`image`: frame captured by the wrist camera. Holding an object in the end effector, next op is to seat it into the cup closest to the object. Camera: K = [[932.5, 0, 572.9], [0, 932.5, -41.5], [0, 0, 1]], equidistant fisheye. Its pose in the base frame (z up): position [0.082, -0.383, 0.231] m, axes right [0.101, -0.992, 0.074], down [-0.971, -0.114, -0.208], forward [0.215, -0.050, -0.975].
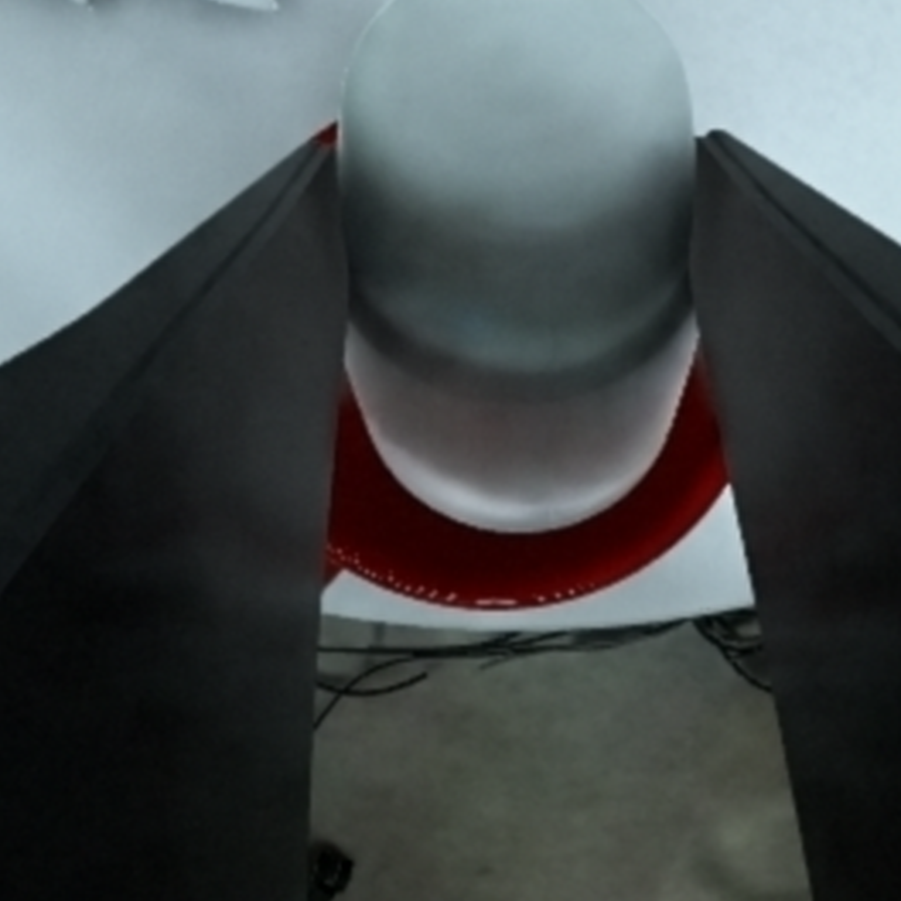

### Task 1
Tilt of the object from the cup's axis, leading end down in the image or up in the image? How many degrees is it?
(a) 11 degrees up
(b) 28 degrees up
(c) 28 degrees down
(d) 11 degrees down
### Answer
c
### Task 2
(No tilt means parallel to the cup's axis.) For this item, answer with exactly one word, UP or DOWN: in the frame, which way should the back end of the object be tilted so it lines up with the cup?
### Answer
DOWN
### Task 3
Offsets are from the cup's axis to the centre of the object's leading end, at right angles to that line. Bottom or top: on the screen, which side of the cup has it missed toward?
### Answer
top
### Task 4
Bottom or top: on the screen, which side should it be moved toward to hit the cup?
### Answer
bottom
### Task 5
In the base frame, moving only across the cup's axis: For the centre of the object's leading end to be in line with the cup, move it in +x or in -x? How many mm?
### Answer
1.7 mm -x
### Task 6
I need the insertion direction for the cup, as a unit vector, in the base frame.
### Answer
[0.00, 0.00, -1.00]
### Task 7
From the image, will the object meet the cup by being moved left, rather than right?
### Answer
Yes
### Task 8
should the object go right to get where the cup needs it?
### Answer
no
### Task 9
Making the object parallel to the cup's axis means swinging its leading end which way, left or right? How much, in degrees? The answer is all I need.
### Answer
1 degree left
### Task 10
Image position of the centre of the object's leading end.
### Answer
(518, 379)
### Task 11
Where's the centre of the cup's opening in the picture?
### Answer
(490, 363)
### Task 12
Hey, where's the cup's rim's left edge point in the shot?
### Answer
(236, 351)
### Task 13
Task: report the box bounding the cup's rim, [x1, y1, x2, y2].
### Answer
[239, 110, 743, 589]
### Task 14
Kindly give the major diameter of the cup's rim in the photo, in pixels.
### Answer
507
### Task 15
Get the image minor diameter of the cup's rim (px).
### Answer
476
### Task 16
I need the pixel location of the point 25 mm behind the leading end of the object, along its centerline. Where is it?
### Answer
(518, 329)
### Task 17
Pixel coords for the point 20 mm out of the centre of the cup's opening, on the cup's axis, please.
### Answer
(488, 394)
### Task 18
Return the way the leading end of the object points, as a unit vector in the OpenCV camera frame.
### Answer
[-0.06, 0.64, 0.77]
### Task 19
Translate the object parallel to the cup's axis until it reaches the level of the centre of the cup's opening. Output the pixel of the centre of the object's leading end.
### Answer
(516, 355)
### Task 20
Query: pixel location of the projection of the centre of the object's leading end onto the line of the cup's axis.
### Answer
(488, 387)
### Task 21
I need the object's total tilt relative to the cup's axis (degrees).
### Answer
28
